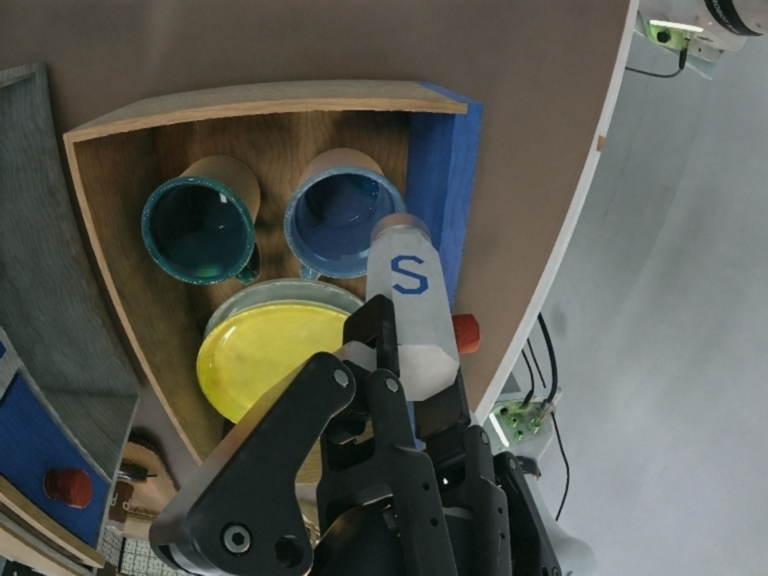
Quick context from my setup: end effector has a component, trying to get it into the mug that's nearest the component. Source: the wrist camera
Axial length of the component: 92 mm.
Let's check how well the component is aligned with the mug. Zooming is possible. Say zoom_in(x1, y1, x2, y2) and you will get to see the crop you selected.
zoom_in(180, 70, 540, 430)
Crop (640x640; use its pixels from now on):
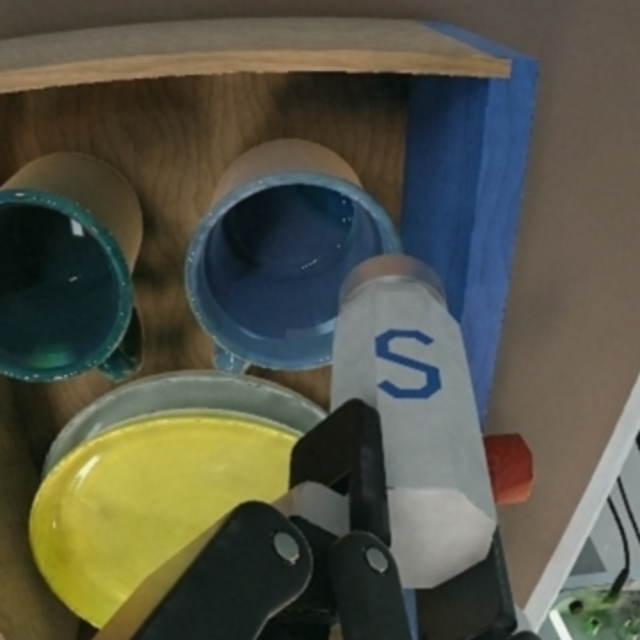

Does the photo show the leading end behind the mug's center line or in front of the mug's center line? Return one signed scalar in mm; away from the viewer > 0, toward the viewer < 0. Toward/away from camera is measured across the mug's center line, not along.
-2.0

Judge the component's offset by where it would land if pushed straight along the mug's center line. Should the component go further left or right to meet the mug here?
left

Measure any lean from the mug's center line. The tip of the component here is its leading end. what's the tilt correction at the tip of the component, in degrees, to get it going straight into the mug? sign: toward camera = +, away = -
-3°
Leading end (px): [391, 296]
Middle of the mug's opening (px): [295, 279]
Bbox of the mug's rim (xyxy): [195, 183, 395, 363]
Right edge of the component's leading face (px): [442, 288]
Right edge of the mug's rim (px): [394, 255]
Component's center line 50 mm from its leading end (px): [400, 406]
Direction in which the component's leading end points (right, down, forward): [-0.01, -0.64, 0.76]
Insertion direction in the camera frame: [-0.14, -0.58, 0.81]
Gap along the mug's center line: 31.3 mm
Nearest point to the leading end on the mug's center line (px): [301, 324]
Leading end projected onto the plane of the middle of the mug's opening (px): [375, 254]
